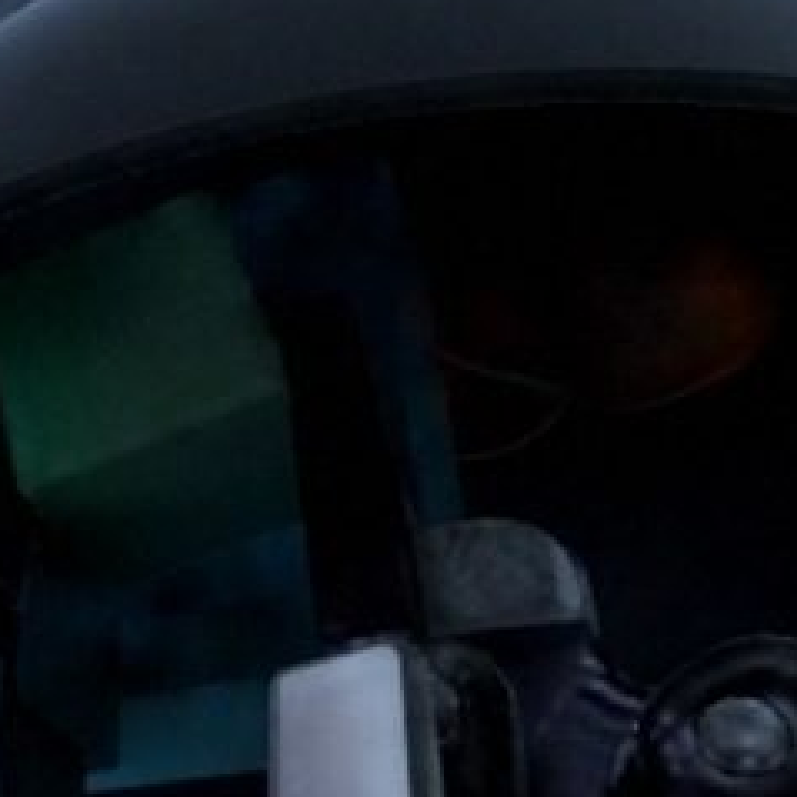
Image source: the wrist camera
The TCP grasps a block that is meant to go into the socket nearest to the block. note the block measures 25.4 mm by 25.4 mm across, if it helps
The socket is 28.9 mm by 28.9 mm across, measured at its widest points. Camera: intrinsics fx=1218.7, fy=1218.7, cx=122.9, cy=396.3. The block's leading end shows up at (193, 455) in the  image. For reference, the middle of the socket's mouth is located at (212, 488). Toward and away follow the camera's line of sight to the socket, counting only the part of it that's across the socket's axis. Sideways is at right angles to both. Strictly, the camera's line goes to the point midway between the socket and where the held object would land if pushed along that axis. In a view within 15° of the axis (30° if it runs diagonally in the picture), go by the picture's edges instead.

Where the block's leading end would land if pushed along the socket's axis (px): (209, 477)
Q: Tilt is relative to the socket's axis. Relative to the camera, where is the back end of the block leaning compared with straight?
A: Toward the camera
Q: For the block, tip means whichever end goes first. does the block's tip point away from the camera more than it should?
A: yes
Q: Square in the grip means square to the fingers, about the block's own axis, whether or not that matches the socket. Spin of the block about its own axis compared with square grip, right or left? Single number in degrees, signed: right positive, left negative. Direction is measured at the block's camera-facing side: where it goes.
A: 12
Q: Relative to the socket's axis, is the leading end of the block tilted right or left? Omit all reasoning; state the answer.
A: Left
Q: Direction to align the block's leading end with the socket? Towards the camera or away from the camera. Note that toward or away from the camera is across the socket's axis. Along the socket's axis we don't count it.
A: Towards
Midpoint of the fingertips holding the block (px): (183, 367)
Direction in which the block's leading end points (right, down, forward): [0.32, 0.50, 0.80]
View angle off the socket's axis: 40°
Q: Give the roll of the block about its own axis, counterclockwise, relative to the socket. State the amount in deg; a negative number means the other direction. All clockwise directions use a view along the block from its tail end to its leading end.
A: 14
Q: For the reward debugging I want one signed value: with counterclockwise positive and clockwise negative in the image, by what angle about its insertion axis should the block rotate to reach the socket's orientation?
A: -14°
